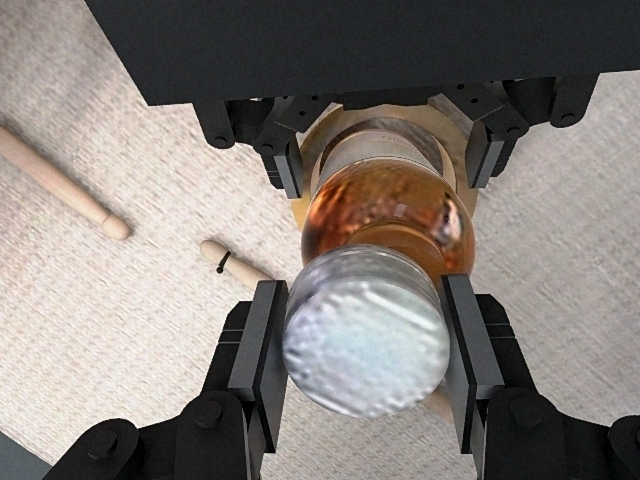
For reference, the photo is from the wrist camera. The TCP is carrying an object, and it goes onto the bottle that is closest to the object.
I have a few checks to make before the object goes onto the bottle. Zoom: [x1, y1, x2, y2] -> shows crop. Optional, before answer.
[210, 130, 550, 470]
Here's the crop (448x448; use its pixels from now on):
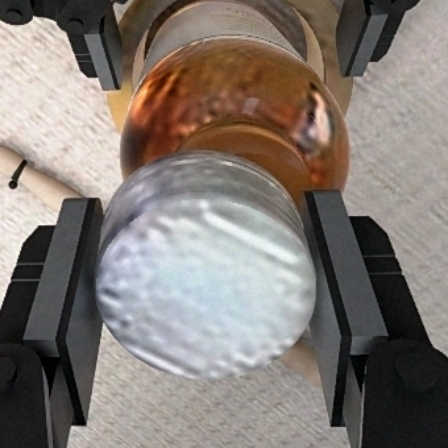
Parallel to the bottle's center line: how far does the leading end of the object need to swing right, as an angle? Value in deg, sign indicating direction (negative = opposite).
1
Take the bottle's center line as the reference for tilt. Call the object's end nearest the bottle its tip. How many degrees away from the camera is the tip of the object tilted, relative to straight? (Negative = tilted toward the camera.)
-4°
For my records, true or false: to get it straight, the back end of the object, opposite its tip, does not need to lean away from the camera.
True
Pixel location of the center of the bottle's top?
(244,228)
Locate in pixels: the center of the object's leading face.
(201,240)
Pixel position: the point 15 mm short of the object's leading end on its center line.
(201,284)
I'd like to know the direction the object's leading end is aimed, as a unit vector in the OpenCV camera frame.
[0.08, -0.39, 0.92]
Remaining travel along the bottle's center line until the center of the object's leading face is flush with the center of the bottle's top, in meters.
0.0058 m
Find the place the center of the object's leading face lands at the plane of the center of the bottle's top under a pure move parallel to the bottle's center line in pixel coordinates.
(201,227)
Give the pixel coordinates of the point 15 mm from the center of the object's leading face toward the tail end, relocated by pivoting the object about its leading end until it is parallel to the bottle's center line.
(199,279)
